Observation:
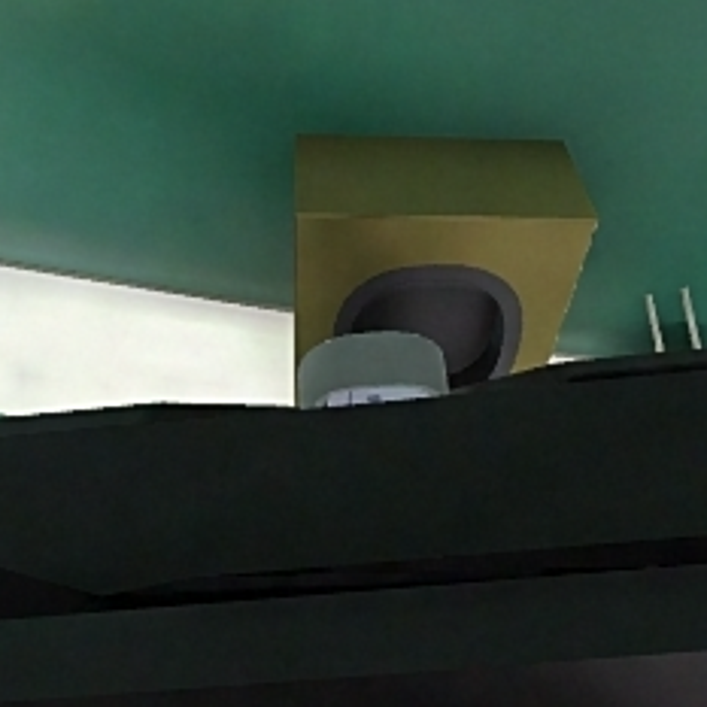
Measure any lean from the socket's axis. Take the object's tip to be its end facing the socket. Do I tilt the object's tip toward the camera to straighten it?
No.
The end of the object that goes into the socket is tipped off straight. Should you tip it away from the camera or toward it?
away
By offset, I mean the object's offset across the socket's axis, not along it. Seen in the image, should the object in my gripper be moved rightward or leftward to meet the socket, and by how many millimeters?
Rightward, 10.5 mm
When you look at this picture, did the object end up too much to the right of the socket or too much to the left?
left
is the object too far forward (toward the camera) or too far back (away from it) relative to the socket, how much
too far forward, 5.8 mm
